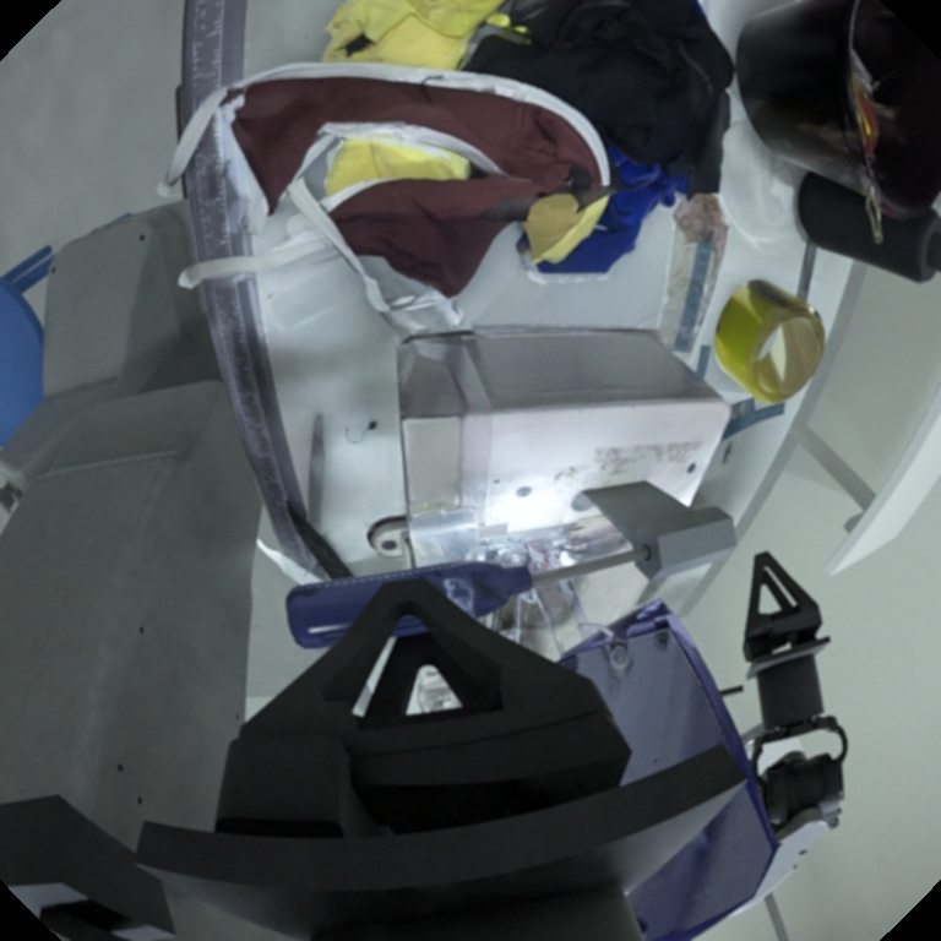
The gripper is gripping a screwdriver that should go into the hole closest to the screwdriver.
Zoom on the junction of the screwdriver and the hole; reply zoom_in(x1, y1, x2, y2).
zoom_in(550, 500, 680, 630)
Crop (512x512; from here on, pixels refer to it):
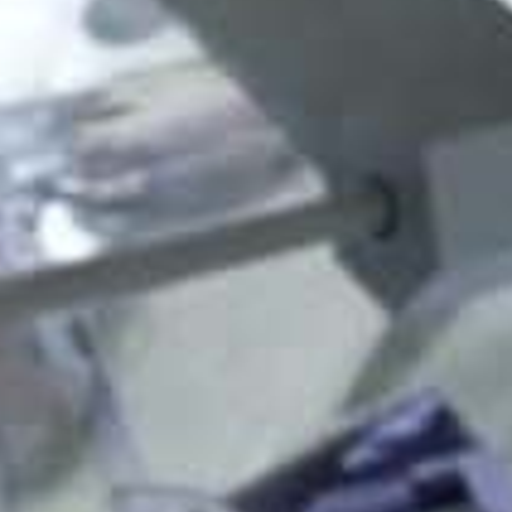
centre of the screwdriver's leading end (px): (377, 205)
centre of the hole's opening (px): (377, 206)
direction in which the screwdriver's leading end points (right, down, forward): [0.96, -0.14, 0.23]
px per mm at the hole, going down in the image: 9.4
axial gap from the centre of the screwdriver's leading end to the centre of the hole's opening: 1.4 mm
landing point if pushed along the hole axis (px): (388, 202)
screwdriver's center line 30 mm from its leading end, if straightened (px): (120, 265)
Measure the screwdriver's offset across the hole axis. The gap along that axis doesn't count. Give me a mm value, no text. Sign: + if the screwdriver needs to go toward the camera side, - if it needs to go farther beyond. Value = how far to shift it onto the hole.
-2.4
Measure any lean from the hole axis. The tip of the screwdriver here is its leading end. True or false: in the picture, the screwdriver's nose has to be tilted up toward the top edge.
False
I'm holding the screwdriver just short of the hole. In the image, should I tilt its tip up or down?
Down
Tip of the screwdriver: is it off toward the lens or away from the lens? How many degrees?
Away from the lens, 2°
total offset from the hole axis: 2.4 mm
